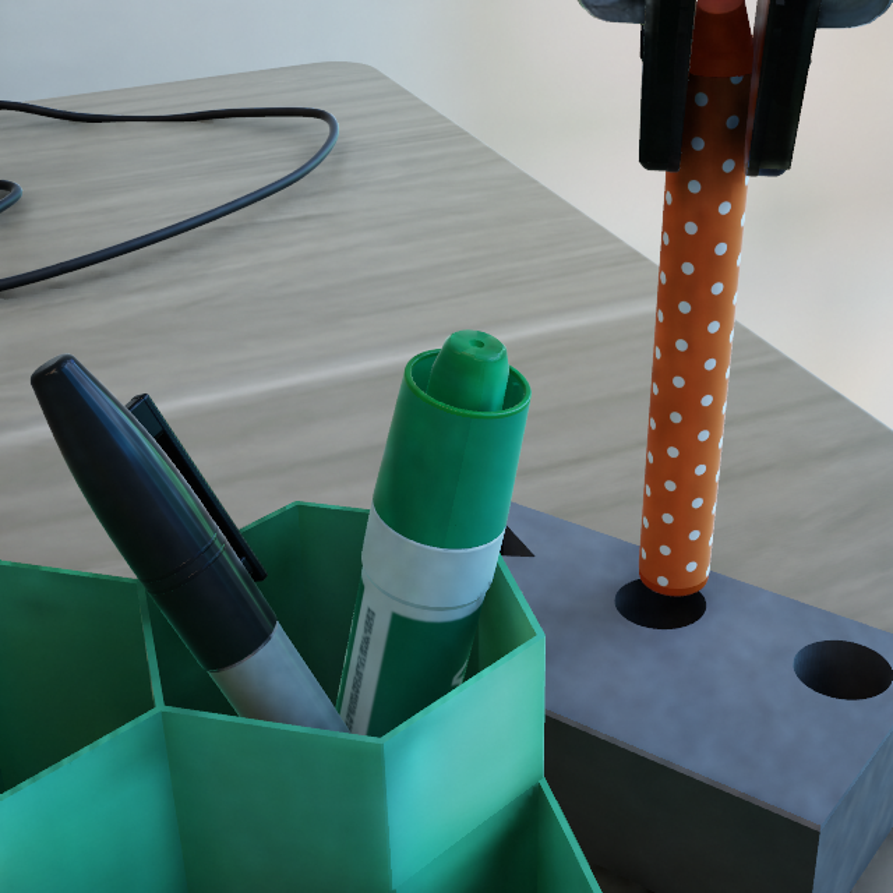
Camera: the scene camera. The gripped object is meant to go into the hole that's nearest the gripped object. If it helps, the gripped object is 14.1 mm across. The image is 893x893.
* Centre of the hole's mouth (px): [660, 602]
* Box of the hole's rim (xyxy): [614, 577, 706, 629]

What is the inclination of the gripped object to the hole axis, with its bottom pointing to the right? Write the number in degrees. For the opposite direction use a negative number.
-1

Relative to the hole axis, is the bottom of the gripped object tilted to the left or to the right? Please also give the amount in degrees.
1 deg left

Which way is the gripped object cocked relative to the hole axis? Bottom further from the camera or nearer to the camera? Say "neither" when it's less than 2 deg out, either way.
Further
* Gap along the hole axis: 0.0032 m

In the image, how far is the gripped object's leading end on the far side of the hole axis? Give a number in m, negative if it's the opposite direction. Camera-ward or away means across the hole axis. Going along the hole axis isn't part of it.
+0.0049

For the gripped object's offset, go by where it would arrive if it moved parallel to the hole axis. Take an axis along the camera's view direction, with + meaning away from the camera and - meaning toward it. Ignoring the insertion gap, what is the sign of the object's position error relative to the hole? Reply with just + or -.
+
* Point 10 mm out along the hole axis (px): [662, 560]
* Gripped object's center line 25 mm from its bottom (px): [682, 473]
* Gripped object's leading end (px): [673, 576]
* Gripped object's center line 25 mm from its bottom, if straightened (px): [679, 469]
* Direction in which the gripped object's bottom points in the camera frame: [0.01, 0.84, 0.54]

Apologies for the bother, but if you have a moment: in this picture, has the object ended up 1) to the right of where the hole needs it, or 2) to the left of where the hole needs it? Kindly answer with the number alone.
1

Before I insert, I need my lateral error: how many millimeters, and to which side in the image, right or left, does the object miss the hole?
2.3 mm, right
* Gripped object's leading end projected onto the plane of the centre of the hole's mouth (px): [672, 589]
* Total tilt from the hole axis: 4 deg
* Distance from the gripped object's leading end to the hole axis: 0.0054 m
